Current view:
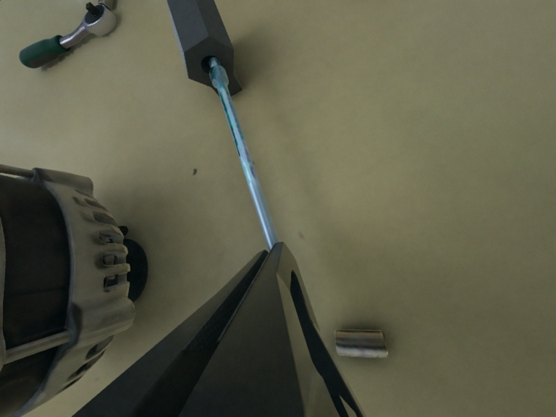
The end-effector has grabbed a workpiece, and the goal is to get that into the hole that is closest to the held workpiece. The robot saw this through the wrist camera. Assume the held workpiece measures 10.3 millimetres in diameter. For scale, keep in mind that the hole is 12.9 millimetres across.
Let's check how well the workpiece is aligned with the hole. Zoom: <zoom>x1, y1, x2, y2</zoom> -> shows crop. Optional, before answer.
<zoom>160, 20, 260, 120</zoom>
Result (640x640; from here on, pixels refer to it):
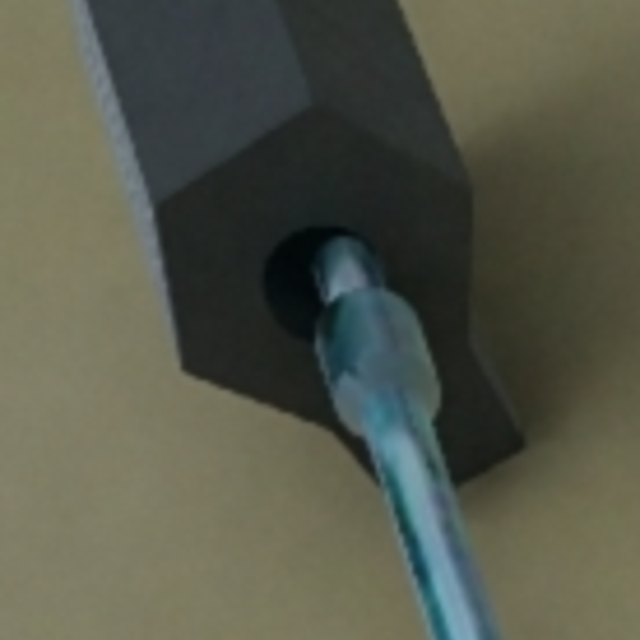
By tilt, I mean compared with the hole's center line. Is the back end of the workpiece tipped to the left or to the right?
left
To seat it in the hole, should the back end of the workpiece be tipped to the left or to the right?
right
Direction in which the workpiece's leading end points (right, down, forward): [-0.32, -0.92, 0.24]
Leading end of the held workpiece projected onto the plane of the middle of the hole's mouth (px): [340, 252]
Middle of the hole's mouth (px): [326, 287]
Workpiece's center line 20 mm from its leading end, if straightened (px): [398, 410]
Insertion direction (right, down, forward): [-0.34, -0.91, 0.25]
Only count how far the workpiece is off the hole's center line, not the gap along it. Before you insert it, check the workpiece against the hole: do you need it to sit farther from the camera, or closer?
Farther
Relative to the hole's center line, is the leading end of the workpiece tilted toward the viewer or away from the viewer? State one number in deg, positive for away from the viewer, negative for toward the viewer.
-1
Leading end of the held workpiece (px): [343, 260]
